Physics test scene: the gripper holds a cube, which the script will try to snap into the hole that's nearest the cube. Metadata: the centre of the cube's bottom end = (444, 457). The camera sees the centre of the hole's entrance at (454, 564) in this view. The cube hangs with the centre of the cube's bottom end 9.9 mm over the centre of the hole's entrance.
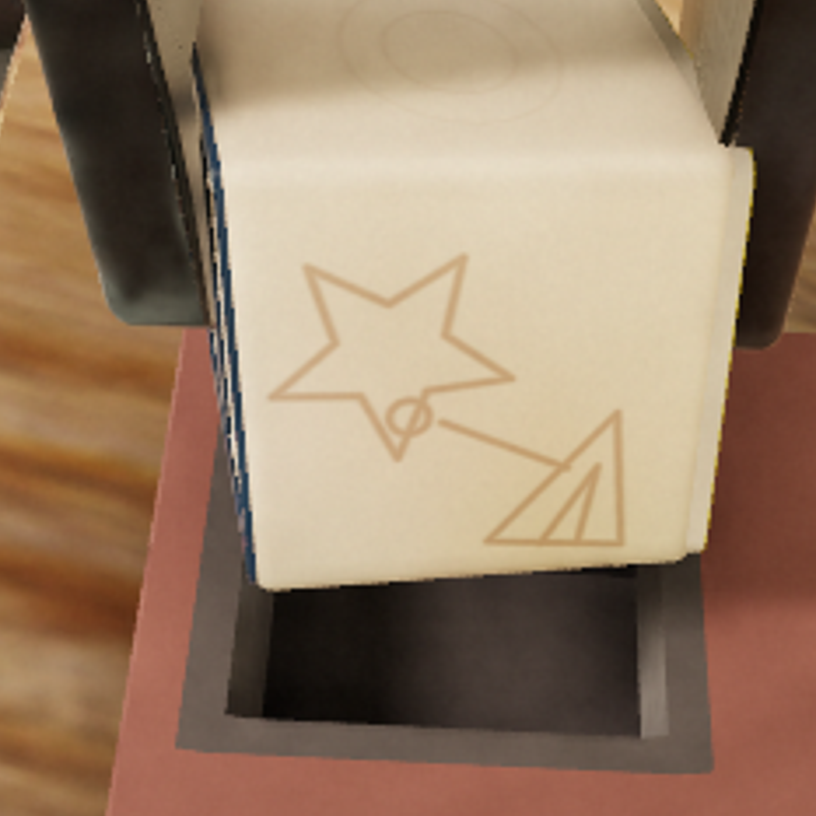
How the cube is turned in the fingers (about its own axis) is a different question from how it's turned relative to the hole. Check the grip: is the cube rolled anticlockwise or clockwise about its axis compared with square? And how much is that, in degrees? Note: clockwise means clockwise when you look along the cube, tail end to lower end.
10.8° anticlockwise
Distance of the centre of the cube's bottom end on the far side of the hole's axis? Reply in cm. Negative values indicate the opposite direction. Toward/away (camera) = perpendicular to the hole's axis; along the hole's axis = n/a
0.2
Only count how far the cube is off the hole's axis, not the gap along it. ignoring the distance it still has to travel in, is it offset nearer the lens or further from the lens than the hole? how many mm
further from the lens, 2 mm
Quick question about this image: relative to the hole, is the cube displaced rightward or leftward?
It's displaced leftward.
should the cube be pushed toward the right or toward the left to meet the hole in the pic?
toward the right
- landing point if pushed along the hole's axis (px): (445, 549)
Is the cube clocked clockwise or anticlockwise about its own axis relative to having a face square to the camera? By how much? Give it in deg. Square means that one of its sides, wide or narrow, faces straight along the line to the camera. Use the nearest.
10.4° anticlockwise
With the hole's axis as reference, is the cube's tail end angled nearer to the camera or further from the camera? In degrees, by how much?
11.2° further
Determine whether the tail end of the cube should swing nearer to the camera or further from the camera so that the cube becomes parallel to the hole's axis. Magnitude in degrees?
11.2° nearer
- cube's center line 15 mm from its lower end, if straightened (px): (444, 294)
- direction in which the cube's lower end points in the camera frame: [-0.09, 0.71, 0.70]
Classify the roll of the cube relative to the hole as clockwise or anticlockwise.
anticlockwise
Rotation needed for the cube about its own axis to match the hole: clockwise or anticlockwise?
clockwise
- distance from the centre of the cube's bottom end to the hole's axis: 0.2 cm
